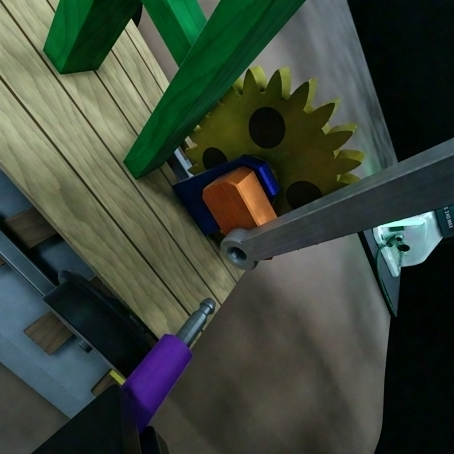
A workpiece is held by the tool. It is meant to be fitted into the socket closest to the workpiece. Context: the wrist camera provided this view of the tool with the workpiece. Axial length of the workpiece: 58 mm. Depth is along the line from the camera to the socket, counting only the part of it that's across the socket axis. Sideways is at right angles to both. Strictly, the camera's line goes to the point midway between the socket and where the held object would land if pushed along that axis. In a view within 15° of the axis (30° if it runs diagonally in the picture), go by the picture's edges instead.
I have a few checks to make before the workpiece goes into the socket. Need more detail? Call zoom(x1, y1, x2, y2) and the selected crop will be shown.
zoom(110, 210, 290, 390)
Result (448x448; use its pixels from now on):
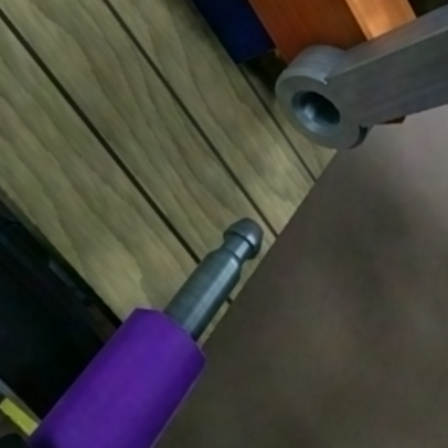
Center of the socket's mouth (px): (317, 113)
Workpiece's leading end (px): (252, 227)
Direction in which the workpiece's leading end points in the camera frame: [0.49, -0.49, 0.73]
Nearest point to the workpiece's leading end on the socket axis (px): (273, 168)
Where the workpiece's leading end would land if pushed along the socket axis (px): (290, 176)

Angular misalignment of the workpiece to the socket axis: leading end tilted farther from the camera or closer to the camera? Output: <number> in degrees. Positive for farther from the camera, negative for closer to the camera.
+7.5

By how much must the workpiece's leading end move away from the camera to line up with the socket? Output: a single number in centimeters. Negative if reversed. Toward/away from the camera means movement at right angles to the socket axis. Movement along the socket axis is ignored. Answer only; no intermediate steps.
-1.87

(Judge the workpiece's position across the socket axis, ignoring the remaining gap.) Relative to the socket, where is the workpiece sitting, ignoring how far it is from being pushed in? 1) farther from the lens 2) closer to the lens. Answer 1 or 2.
1
